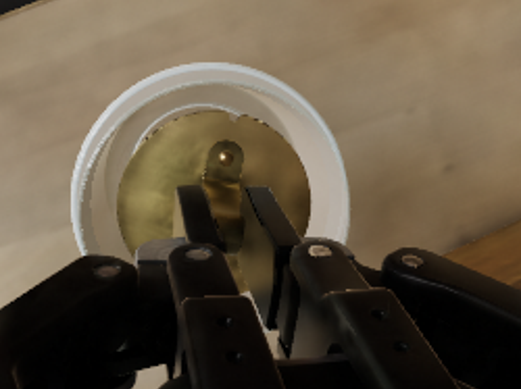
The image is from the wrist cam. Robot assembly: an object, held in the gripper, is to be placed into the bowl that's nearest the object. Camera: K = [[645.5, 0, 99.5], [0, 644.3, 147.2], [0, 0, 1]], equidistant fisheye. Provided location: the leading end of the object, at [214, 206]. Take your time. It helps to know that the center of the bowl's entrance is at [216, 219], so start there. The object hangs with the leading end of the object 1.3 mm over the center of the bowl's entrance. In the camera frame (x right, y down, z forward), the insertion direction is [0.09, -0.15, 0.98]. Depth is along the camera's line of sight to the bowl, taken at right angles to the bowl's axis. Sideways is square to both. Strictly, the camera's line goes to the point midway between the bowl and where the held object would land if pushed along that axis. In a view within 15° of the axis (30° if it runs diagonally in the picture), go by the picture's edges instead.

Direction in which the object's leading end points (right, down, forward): [0.11, -0.18, 0.98]
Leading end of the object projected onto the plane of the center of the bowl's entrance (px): [214, 205]

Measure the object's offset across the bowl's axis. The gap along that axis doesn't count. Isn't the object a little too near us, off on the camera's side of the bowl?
Yes

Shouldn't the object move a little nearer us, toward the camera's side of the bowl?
No
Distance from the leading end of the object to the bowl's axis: 4.4 mm
